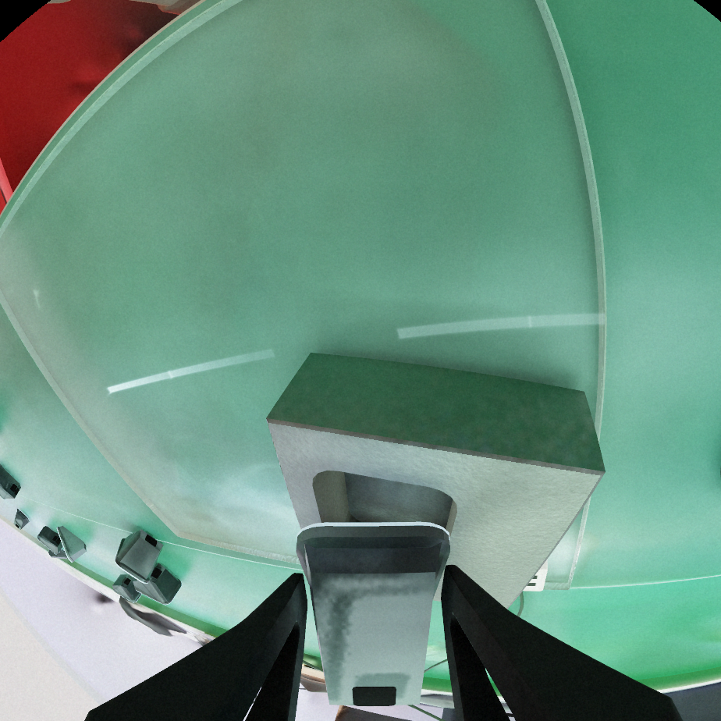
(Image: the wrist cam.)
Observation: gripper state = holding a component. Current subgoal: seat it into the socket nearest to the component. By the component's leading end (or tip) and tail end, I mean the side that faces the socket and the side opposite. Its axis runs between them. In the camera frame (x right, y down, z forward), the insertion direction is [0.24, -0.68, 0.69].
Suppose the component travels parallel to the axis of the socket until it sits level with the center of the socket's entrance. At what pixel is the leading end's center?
(381, 545)
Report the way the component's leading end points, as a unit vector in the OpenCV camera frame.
[0.00, -0.71, 0.71]
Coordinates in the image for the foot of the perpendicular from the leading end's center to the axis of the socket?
(375, 569)
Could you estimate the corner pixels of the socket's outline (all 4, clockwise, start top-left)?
(307, 465), (462, 492), (434, 590), (333, 569)
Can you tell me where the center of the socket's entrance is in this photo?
(383, 541)
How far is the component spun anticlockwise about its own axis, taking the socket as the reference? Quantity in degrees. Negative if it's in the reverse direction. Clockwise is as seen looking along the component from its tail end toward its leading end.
-0.9
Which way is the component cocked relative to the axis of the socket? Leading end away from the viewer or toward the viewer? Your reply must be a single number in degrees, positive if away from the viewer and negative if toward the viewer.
1.6
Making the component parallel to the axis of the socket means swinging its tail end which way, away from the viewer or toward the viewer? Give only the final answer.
away
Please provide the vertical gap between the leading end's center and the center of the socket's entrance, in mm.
11.4 mm
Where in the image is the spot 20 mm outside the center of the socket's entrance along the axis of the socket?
(368, 592)
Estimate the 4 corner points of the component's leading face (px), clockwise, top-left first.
(291, 518), (454, 517), (426, 604), (322, 605)
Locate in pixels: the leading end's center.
(373, 573)
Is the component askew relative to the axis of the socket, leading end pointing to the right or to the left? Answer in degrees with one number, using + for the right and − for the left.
-14.2
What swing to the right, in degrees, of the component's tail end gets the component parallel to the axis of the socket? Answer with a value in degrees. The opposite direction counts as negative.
-14.2
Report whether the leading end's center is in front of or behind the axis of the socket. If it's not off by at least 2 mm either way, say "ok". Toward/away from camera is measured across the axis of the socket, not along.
behind
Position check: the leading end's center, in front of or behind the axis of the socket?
behind
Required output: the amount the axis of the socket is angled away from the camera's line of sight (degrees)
61.5 degrees
